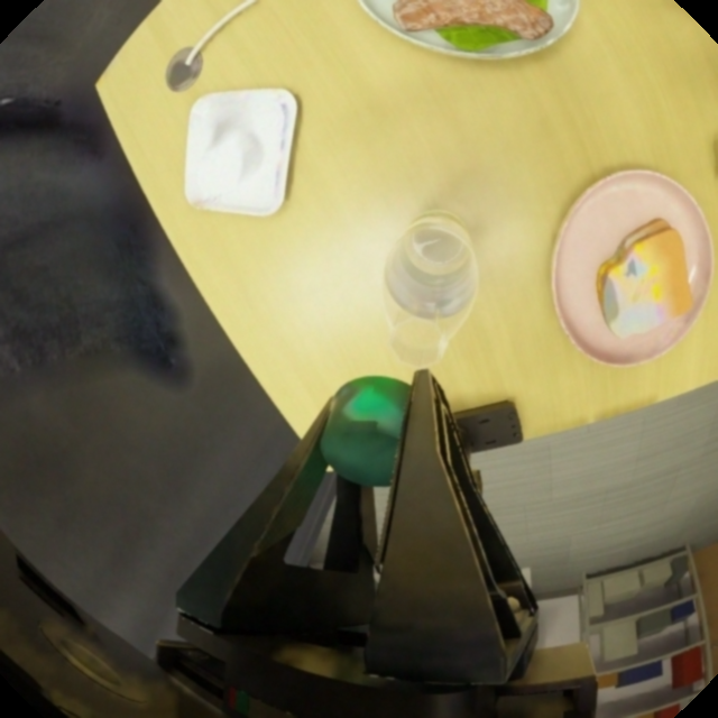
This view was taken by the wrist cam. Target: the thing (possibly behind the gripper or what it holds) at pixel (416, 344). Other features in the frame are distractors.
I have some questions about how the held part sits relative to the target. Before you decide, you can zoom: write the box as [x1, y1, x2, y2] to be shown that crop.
[250, 270, 500, 520]
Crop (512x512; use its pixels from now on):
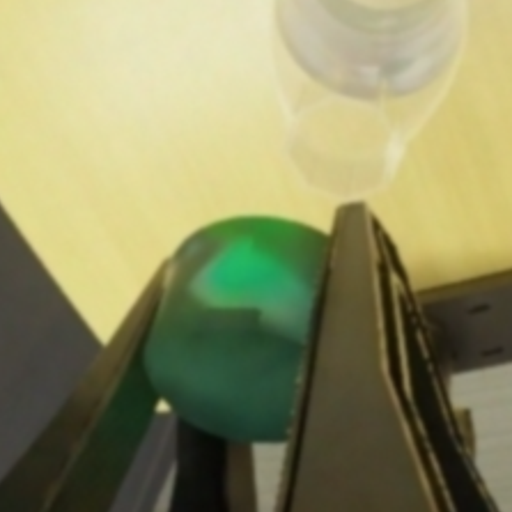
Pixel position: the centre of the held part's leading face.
[267, 294]
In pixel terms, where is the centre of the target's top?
[341, 151]
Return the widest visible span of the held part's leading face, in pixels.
206 px
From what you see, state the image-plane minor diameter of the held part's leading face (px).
140 px
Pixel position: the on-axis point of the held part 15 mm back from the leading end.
[253, 371]
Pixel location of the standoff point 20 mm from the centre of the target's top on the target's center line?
[328, 207]
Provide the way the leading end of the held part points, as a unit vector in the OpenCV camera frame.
[0.18, -0.60, 0.78]
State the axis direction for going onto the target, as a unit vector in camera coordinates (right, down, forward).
[0.26, -0.53, 0.81]
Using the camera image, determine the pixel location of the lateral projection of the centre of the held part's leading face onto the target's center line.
[309, 286]
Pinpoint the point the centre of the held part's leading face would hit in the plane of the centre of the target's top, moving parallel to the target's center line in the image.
[308, 160]
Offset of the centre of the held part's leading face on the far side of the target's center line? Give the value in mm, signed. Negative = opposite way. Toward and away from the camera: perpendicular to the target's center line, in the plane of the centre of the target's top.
+4
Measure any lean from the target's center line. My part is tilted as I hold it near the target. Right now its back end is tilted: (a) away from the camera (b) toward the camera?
a
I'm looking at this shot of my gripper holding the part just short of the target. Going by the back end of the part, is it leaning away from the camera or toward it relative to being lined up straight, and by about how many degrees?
Away from the camera, 3°
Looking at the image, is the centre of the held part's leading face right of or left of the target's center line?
Left
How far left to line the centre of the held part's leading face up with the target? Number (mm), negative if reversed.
-6
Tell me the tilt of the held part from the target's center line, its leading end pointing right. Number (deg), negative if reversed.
-5
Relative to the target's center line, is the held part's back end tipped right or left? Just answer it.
Right
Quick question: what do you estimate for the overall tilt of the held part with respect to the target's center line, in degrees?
6°
